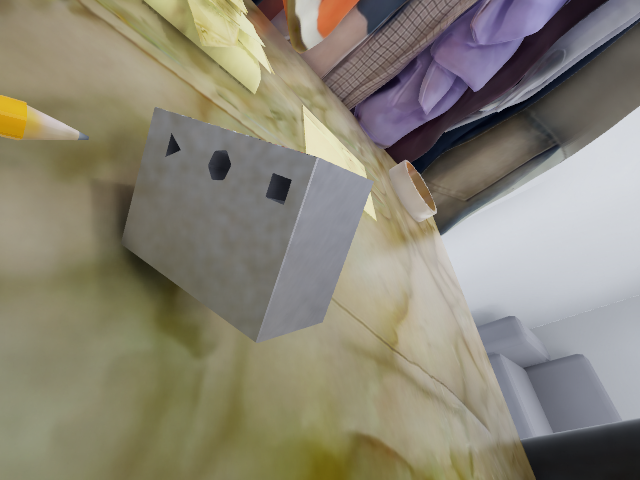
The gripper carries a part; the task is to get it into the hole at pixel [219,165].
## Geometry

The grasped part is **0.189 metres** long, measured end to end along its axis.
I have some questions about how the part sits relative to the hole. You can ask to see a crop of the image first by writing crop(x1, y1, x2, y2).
crop(40, 0, 360, 320)
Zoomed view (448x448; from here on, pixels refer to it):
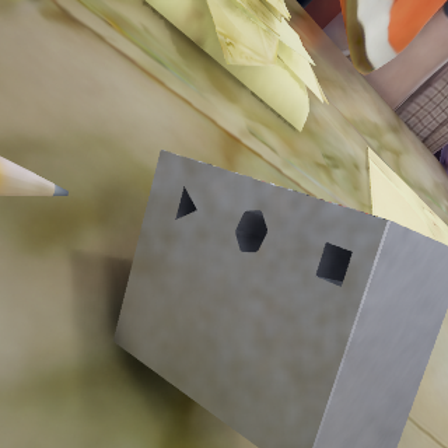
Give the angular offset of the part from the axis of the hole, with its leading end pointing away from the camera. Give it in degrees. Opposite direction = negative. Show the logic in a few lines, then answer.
If it were straight, the part would be seen about 67° from end-on
It's seen about 74° from end-on
Its rear end leans 74 - 67 = 7° away from the camera, so its leading end points towards the camera
Final answer: -7
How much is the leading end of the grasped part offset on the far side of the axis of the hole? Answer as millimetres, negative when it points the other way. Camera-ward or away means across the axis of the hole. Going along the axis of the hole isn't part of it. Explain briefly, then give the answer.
Leading end at (67, 193), hole at (250, 231)
Gap along the axis ≈ 28.4 mm
Pushed straight in, it lands at (217, 231)
Its miss has a component of 32.5 px away from the camera
Scale that way ≈ 3.33 px/mm
Offset = 32.5 / 3.33 = 9.8 mm
Final answer: 9.8
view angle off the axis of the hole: 49°
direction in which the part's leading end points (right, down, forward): [0.63, 0.06, 0.77]
